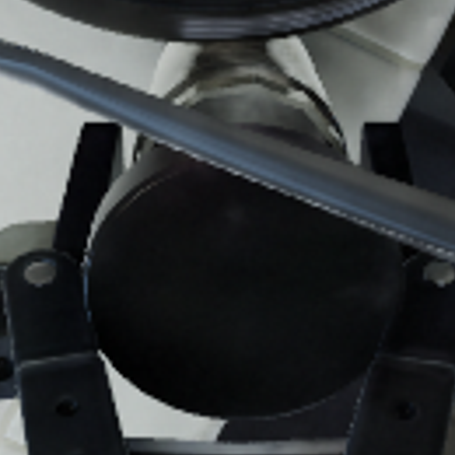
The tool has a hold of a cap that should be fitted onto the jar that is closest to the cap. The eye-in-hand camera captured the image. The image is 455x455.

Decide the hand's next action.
Tilt the cap's back end 8° closer to the camera, pivoting on its leading end. Then slide it straight on.

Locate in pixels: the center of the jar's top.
x=241, y=189

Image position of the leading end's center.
x=242, y=261

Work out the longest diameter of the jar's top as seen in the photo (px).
218

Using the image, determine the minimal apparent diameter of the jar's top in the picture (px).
201

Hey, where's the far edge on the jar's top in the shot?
x=246, y=287

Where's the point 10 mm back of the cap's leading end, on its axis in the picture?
x=243, y=297

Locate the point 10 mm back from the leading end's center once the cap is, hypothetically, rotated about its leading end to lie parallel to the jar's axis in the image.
x=243, y=288

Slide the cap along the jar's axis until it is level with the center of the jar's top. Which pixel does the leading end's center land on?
x=239, y=189
